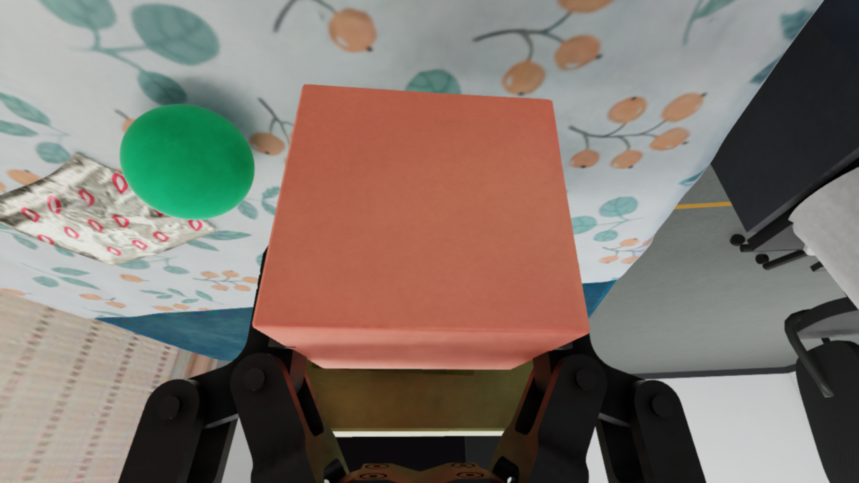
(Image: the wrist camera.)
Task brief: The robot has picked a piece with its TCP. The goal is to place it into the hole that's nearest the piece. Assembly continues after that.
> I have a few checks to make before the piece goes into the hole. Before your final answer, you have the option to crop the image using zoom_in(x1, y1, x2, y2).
zoom_in(210, 33, 660, 483)
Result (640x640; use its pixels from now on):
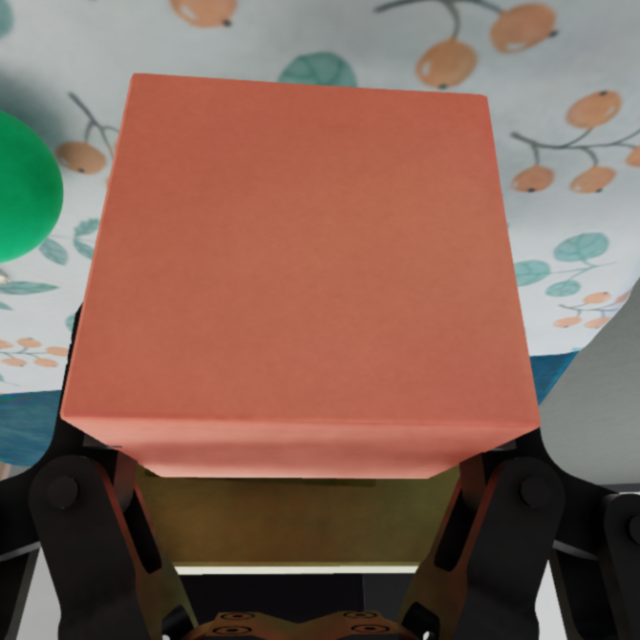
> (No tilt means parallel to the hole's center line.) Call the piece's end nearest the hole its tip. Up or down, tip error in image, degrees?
Up 5°
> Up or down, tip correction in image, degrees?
Down 5°
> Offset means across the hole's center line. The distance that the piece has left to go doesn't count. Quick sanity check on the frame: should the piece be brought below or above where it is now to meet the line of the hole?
Above
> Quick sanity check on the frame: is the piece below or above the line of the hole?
Below
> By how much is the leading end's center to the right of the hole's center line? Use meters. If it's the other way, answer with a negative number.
0.000
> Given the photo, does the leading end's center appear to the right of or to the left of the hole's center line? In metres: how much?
0.000 m
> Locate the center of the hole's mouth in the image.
[270, 375]
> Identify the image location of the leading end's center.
[297, 355]
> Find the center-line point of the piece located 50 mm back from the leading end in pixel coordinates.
[310, 274]
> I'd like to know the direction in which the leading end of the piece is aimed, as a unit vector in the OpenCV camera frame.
[-0.08, 0.43, 0.90]
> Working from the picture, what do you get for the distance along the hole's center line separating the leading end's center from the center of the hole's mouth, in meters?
0.027 m
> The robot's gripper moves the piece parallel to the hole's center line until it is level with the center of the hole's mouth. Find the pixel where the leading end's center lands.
[271, 386]
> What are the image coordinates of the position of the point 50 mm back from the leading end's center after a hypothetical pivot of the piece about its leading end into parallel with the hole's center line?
[374, 264]
